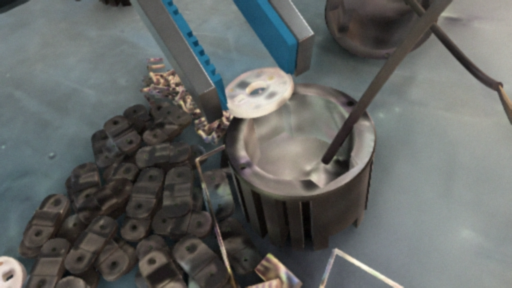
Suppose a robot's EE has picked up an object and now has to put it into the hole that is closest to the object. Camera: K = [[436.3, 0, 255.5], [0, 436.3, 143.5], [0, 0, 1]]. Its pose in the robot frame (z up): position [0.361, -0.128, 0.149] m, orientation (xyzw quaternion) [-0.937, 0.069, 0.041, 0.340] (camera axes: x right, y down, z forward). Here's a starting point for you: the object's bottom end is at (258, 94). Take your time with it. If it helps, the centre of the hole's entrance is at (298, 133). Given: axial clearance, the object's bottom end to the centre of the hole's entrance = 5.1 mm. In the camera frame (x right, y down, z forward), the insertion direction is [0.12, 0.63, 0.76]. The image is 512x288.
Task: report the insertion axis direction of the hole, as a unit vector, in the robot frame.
[0.00, 0.00, -1.00]
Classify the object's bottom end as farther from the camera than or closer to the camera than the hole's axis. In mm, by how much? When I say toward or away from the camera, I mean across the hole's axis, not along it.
16.2 mm farther
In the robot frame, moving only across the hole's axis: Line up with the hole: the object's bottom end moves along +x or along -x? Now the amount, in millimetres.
11.3 mm +x
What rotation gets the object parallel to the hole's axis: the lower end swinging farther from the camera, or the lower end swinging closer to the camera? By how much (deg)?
9.0° farther
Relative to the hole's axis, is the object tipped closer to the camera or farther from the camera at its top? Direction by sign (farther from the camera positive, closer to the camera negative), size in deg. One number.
+9.0
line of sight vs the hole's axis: 40.7°
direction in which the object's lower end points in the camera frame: [0.30, 0.71, 0.64]
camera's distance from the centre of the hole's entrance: 14.8 cm
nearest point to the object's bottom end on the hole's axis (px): (297, 123)
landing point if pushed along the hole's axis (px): (260, 104)
